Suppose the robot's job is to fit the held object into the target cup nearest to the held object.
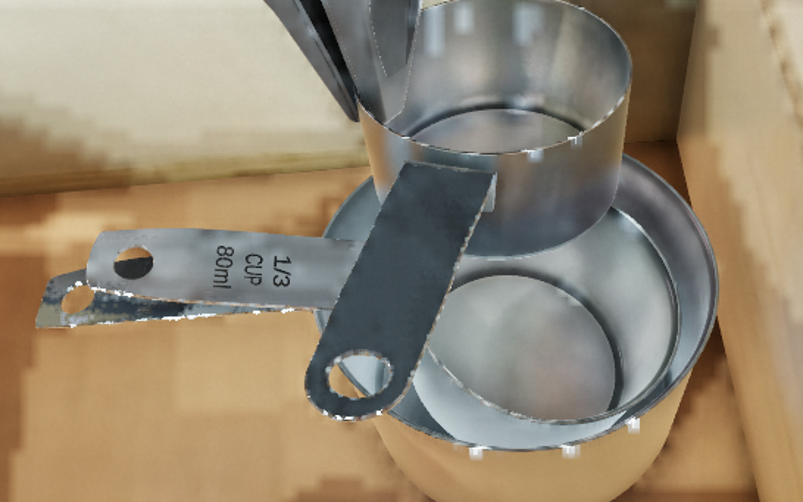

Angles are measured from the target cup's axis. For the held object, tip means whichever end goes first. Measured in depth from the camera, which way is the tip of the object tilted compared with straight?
Toward the camera

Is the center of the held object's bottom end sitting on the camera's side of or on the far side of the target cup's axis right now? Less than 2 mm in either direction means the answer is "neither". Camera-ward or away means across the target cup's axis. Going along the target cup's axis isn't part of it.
Far side

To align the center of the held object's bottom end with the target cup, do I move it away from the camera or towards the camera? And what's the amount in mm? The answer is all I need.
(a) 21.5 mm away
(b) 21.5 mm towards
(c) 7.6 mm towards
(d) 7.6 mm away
b

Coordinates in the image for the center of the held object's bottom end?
[496, 183]

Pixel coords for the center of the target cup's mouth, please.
[511, 274]

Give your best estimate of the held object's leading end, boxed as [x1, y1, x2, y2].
[379, 114, 616, 264]

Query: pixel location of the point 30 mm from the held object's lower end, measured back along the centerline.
[496, 66]

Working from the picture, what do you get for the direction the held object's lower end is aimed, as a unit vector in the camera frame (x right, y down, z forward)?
[0.07, 0.67, 0.74]

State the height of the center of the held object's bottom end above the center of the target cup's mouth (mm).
4.5 mm

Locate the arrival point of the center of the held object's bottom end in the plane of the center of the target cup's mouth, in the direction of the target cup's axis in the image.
[497, 196]

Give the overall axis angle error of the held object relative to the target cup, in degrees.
11 degrees
